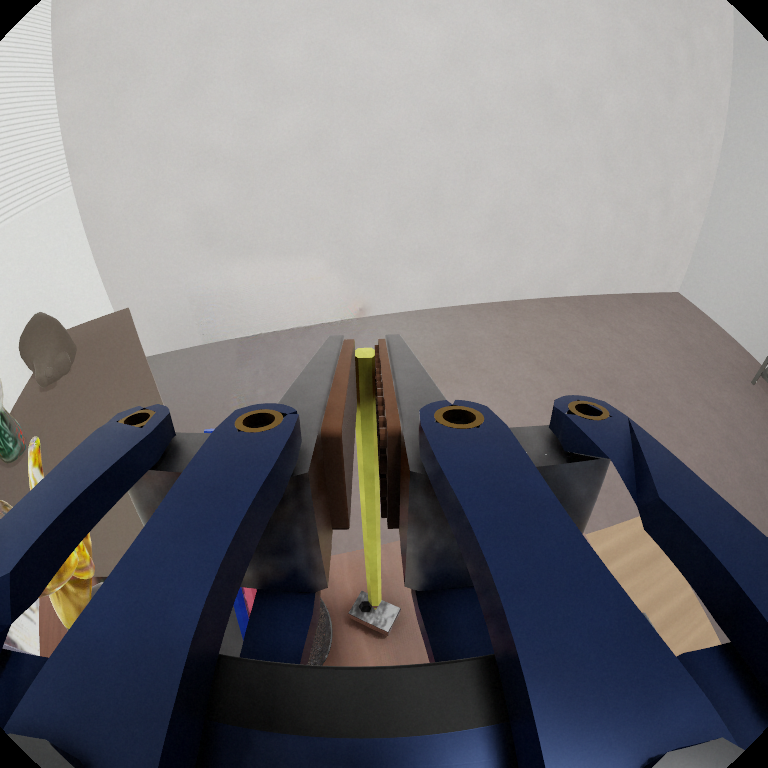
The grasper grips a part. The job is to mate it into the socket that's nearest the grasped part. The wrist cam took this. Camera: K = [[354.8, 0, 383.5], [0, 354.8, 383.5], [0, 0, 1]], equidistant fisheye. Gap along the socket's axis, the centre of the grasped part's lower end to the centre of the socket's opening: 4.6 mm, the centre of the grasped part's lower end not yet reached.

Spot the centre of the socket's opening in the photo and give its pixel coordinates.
(365, 606)
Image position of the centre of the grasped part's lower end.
(375, 608)
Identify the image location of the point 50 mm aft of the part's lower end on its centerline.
(373, 570)
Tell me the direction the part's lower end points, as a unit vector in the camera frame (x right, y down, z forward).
[0.00, 0.86, 0.51]
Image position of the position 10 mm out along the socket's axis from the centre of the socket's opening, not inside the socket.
(364, 603)
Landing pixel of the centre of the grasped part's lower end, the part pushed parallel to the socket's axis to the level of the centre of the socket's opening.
(375, 610)
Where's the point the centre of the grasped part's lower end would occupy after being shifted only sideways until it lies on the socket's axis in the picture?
(365, 605)
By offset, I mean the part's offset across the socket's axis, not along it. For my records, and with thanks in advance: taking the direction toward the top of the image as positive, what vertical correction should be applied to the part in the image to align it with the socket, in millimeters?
+2.1 mm
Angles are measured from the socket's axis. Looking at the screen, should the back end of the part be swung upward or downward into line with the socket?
downward
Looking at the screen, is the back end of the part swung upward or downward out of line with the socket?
upward
